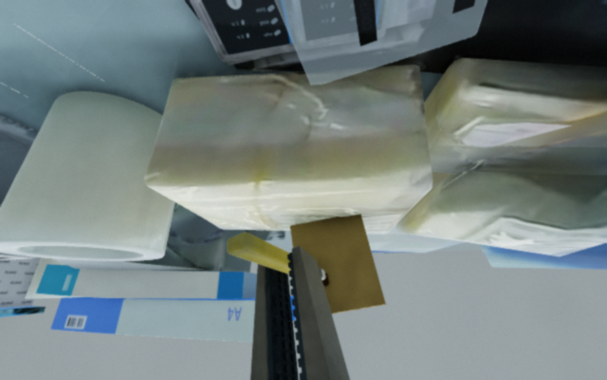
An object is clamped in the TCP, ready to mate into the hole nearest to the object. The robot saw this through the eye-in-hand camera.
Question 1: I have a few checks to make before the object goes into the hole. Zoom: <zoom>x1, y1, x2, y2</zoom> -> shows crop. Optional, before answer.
<zoom>280, 240, 380, 340</zoom>
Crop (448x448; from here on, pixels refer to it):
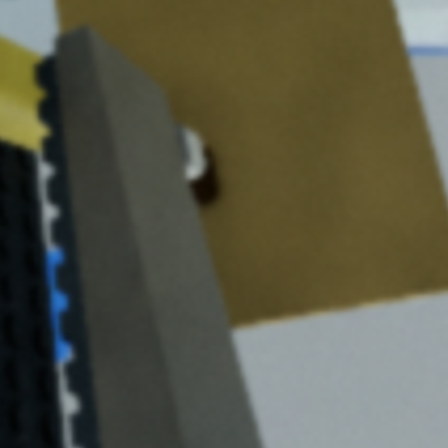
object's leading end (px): [175, 162]
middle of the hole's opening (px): [173, 175]
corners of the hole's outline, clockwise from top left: [127, 150], [208, 135], [221, 201], [138, 216]
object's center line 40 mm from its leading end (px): [45, 108]
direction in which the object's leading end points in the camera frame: [0.44, 0.45, 0.78]
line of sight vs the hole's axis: 4°
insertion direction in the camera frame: [0.12, 0.38, 0.91]

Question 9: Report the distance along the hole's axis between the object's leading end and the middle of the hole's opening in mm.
Can't tell exactly when looking along the axis: probably 0 to 14 mm. A look from the side would settle it.
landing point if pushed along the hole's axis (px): [179, 165]

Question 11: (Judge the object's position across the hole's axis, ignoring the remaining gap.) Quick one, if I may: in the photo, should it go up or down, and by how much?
Down, 1.5 mm

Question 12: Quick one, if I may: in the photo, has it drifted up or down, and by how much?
Up, 1.5 mm

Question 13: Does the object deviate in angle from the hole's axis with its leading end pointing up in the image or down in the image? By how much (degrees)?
down, 7°

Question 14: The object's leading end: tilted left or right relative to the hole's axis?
right

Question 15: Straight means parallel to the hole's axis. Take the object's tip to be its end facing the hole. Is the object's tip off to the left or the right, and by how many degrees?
The right, 19°

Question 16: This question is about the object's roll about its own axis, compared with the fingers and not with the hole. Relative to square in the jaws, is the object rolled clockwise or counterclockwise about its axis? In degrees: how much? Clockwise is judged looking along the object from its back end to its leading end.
clockwise, 2°

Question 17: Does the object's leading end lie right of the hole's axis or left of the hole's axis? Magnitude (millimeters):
right, 0.9 mm
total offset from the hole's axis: 1.8 mm
